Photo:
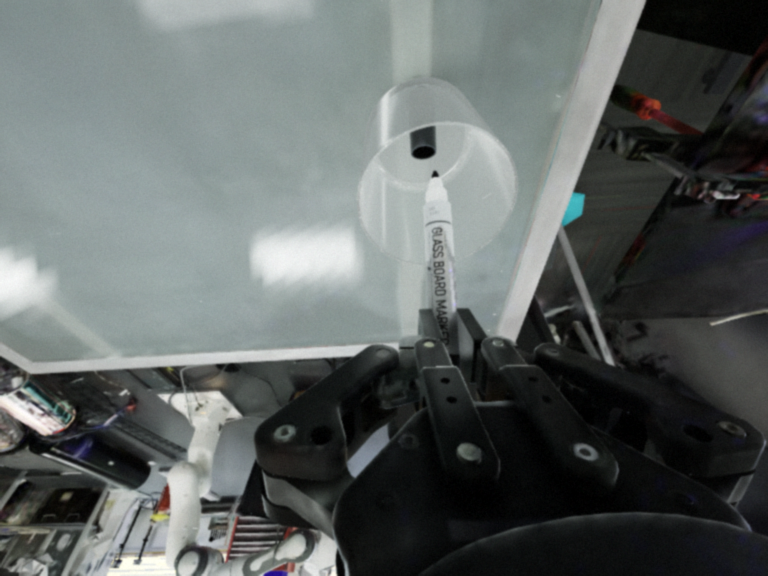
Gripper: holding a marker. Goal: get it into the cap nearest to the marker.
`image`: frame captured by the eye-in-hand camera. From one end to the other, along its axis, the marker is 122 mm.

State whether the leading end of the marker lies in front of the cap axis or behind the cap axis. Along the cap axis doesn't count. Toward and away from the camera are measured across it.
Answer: behind
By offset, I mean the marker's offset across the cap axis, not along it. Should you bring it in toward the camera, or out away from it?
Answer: In toward the camera
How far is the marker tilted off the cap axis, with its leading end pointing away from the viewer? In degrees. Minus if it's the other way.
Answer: 7.0
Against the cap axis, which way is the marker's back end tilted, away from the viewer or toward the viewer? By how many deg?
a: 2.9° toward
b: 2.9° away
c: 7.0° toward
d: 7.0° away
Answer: c
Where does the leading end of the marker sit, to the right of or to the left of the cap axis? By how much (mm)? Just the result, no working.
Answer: right, 6.2 mm
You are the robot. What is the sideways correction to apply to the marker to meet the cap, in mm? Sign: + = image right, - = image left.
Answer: -6.2 mm
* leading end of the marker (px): (434, 170)
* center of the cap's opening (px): (423, 152)
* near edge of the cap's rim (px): (423, 146)
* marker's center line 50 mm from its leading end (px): (439, 247)
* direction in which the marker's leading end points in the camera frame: [-0.01, -0.96, 0.27]
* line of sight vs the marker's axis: 54.7°
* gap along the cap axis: 11.4 mm
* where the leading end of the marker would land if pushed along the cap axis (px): (434, 153)
